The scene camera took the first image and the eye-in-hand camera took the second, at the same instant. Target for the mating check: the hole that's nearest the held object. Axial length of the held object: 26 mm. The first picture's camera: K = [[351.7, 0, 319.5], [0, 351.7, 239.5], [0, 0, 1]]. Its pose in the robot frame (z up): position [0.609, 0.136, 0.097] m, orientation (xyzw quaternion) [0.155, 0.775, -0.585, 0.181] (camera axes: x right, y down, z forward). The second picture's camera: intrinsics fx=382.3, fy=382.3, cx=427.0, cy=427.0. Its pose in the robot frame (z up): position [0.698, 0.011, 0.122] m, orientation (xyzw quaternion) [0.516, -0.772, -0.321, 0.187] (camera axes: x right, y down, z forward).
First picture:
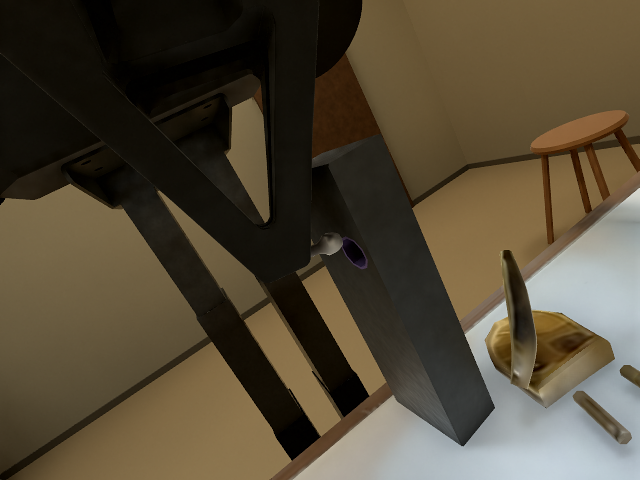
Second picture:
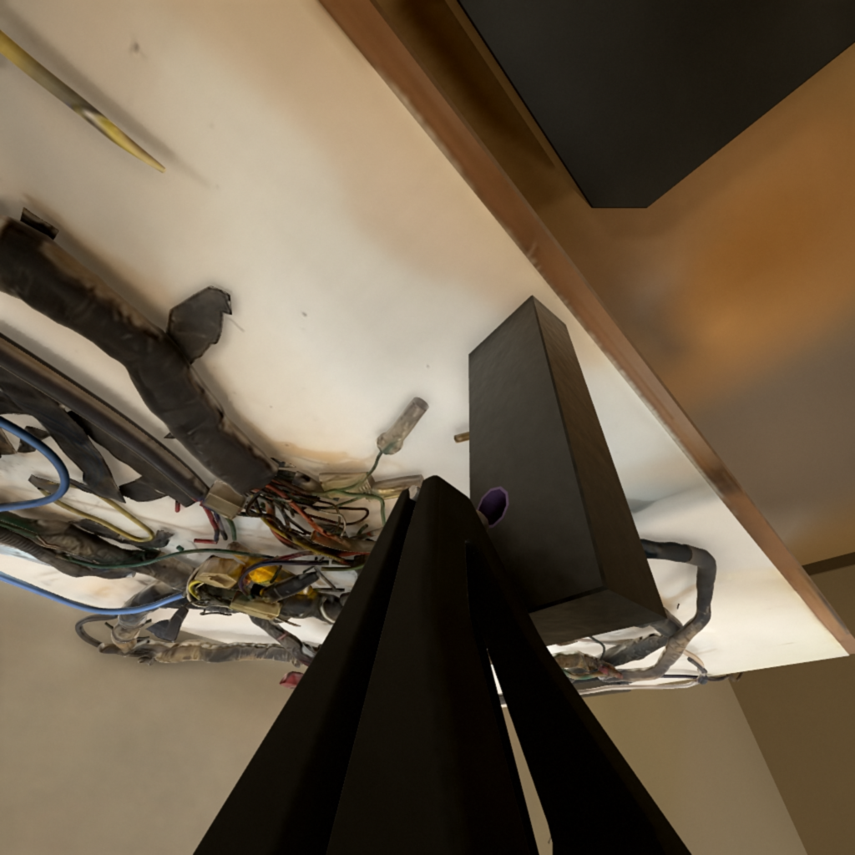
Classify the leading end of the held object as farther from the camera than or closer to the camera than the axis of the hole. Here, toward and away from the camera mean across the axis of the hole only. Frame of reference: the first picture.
closer
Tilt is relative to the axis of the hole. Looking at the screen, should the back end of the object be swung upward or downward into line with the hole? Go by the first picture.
downward
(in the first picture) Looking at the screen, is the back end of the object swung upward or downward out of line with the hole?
upward
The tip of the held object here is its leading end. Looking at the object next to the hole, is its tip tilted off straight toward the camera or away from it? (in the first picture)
Its tip is tilted off toward the camera.
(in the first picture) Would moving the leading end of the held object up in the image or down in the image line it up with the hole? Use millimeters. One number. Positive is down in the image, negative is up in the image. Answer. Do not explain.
+6.0
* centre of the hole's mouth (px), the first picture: (353, 253)
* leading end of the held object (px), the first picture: (339, 239)
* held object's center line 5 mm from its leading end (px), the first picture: (325, 245)
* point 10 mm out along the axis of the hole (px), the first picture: (329, 270)
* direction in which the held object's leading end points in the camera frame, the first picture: [0.88, -0.38, 0.26]
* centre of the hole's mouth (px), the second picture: (491, 507)
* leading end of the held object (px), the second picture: (482, 527)
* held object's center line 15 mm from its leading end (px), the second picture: (444, 509)
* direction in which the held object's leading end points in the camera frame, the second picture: [0.68, 0.44, 0.58]
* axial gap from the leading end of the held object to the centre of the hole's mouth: 2.7 mm
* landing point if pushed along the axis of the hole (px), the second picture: (490, 531)
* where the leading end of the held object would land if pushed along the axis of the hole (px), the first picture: (346, 234)
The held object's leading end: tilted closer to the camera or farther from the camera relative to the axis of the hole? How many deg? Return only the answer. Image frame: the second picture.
12° farther
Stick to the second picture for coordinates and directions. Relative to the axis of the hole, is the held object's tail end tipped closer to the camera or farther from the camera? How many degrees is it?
12° closer
